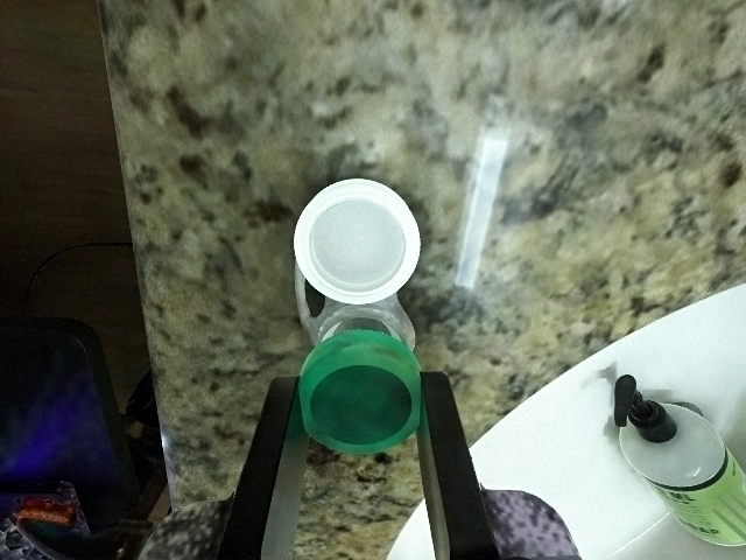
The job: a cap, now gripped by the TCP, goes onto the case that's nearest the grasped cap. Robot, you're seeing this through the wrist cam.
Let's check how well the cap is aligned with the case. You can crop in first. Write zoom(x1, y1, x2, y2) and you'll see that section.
zoom(260, 280, 450, 470)
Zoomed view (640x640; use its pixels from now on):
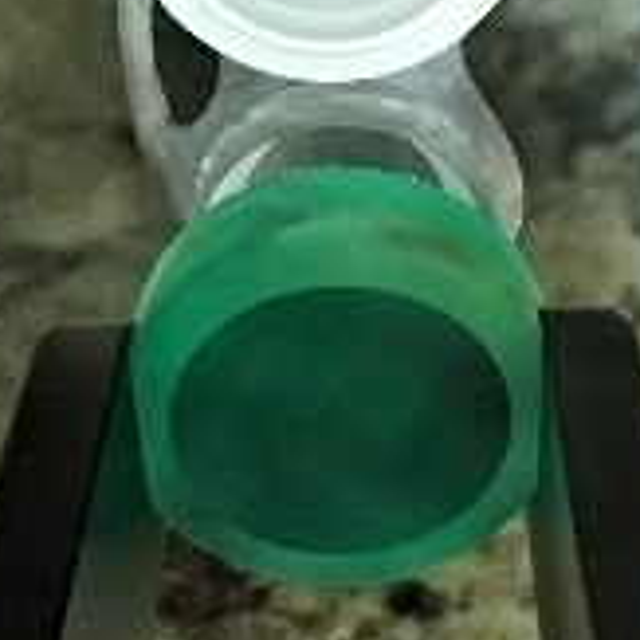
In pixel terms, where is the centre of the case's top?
[342, 254]
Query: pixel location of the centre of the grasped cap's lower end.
[341, 341]
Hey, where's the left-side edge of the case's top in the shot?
[182, 251]
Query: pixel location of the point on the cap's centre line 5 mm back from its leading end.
[341, 387]
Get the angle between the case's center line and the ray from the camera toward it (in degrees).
35 deg
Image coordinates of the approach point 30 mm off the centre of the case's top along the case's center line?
[334, 541]
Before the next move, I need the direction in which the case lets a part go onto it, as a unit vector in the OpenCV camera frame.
[-0.01, -0.38, 0.92]
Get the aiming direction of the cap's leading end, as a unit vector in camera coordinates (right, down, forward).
[-0.03, -0.38, 0.92]
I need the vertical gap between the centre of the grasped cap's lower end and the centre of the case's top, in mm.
11.5 mm
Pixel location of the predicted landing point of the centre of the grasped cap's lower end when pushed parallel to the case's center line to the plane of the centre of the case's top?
[344, 252]
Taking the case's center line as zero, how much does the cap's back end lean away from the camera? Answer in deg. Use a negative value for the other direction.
0
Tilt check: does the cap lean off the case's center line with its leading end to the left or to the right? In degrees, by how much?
left, 1 deg
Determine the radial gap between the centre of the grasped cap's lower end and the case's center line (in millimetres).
0.2 mm
